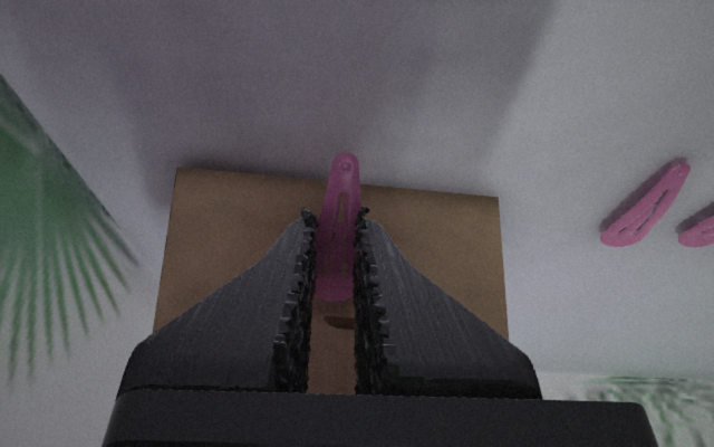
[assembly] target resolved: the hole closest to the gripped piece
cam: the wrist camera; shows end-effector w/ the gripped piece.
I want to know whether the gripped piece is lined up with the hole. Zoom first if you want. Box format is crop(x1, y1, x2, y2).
crop(180, 120, 420, 360)
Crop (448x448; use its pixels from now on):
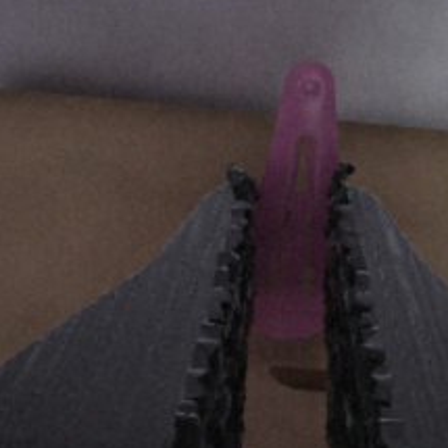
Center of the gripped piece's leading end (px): (285,338)
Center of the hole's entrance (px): (319,380)
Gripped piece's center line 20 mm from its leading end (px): (296,230)
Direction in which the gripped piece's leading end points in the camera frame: [-0.09, 0.73, 0.68]
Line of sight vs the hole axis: 21°
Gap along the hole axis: 5.9 mm
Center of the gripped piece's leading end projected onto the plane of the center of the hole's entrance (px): (280,354)

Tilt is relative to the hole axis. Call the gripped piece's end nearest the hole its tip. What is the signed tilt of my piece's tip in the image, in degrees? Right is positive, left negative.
10°

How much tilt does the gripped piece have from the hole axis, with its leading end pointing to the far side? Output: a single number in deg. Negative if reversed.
-18

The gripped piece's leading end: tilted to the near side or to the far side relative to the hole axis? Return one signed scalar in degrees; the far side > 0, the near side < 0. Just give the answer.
-18

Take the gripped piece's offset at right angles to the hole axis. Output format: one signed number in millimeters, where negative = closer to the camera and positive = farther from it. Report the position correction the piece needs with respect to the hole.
-1.5

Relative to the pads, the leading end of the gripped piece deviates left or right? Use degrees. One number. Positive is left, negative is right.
2
